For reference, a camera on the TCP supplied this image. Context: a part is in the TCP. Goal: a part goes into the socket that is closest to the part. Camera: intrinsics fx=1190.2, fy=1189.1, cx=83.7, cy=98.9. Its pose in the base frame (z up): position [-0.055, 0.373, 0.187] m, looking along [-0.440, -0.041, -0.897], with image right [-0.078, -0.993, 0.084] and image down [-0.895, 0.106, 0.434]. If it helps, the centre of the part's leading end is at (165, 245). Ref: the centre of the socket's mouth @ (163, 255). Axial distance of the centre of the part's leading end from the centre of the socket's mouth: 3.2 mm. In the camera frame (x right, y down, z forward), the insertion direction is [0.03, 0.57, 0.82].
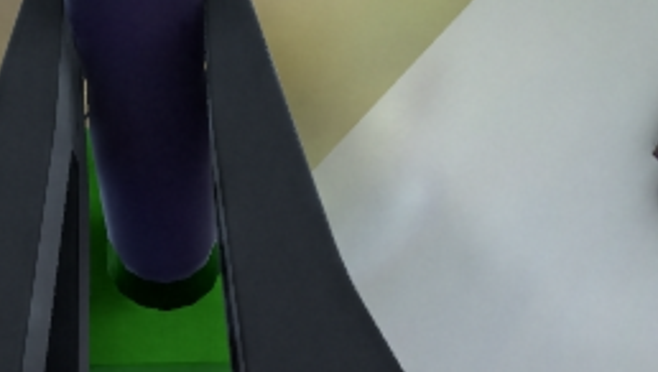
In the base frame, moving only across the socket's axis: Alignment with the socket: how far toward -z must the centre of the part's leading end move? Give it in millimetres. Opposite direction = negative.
0.2
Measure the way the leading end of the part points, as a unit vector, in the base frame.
[-0.91, -0.08, -0.41]
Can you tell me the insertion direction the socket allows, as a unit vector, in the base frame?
[-0.87, 0.00, -0.49]
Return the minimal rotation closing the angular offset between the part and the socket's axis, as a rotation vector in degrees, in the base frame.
[2, -5, -4]
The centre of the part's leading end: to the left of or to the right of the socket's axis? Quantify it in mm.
right, 0.1 mm
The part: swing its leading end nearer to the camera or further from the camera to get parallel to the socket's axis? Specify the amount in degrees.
further, 4°
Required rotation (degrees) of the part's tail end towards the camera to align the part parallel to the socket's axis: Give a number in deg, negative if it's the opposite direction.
4
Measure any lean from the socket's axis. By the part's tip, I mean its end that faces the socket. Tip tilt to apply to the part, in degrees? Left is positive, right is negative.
+5°
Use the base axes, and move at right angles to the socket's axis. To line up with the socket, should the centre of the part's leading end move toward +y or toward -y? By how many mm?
0.0 mm
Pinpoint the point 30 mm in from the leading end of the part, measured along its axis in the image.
(147, 85)
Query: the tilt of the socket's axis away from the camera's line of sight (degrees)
27°
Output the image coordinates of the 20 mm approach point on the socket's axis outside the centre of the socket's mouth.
(169, 171)
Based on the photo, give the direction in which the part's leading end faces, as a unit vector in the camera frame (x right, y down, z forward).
[0.11, 0.63, 0.77]
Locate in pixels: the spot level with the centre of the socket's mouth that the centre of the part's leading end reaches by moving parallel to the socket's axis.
(164, 257)
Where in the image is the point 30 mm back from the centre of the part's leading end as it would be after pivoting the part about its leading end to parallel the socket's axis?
(174, 104)
